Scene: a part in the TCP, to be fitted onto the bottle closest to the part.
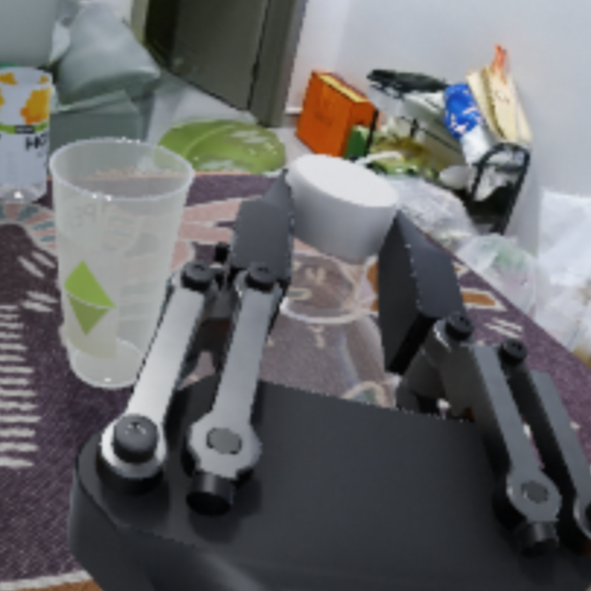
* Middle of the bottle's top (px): (314, 279)
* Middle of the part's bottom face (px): (328, 226)
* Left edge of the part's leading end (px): (275, 207)
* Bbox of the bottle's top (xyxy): [251, 247, 374, 317]
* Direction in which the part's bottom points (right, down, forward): [-0.32, 0.86, 0.38]
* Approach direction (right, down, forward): [-0.21, 0.89, 0.41]
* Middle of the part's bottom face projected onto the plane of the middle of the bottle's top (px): (316, 275)
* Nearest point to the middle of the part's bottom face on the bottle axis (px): (326, 231)
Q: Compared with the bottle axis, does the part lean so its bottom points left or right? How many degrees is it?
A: Left, 7 degrees
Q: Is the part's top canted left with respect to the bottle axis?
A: No
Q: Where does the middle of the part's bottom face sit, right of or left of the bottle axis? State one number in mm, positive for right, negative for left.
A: 0.4
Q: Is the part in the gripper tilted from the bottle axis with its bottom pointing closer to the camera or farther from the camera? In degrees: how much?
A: Closer, 1 degree
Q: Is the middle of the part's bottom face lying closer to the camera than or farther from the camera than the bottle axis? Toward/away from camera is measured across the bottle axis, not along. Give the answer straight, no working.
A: Farther
